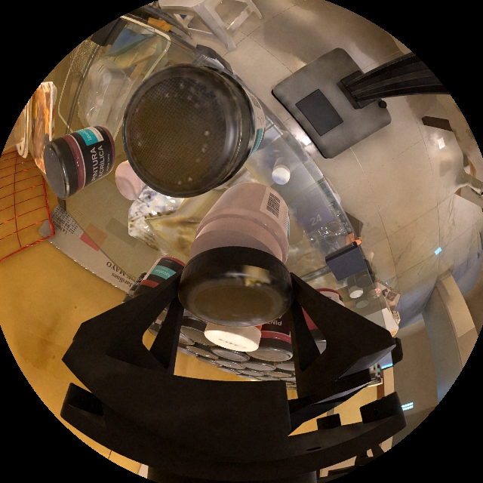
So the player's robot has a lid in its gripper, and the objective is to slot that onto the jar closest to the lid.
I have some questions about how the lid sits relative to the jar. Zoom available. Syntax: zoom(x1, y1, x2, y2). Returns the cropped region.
zoom(170, 170, 330, 330)
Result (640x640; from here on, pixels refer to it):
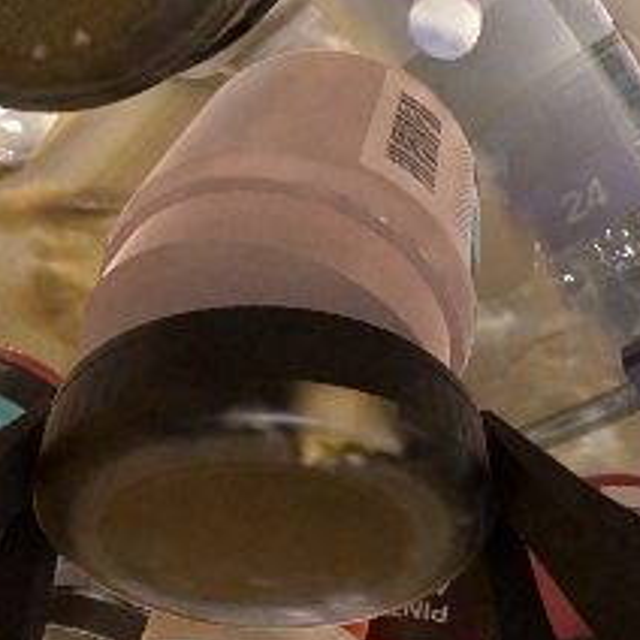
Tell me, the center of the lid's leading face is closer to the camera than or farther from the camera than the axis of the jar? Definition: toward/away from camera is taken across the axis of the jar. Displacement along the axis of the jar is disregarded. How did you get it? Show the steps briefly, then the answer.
Leading end at (264, 468), jar at (252, 398)
Gap along the axis ≈ 8.9 mm
Pushed straight on, it lands at (278, 426)
Its miss has a component of 17.6 px farther from the camera
Scale that way ≈ 3.87 px/mm
Offset = 17.6 / 3.87 = 4.5 mm
=> farther
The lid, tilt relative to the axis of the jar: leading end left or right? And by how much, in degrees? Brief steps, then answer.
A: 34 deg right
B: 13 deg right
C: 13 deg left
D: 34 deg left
Leading end at (264, 468)
10 mm back along its center line: (262, 522)
If it were straight, that would be at (247, 520)
The difference has a component of 14.9 px right
At about 6.76 px/mm, that's 14.9 / 6.76 = 2.2 mm
Its tail end leans asin(2.2 / 10) = 13° that way, so its leading end points left
=> C
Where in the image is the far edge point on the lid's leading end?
(228, 563)
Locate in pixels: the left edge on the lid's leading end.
(48, 429)
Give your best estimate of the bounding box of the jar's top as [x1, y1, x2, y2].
[79, 240, 443, 509]
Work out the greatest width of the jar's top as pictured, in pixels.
378
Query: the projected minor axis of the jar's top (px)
249
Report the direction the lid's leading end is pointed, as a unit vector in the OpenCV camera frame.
[0.01, -0.65, 0.76]
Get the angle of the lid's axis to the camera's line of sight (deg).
55
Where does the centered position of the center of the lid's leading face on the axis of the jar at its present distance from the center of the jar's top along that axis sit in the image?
(236, 440)
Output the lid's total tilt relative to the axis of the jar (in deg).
13
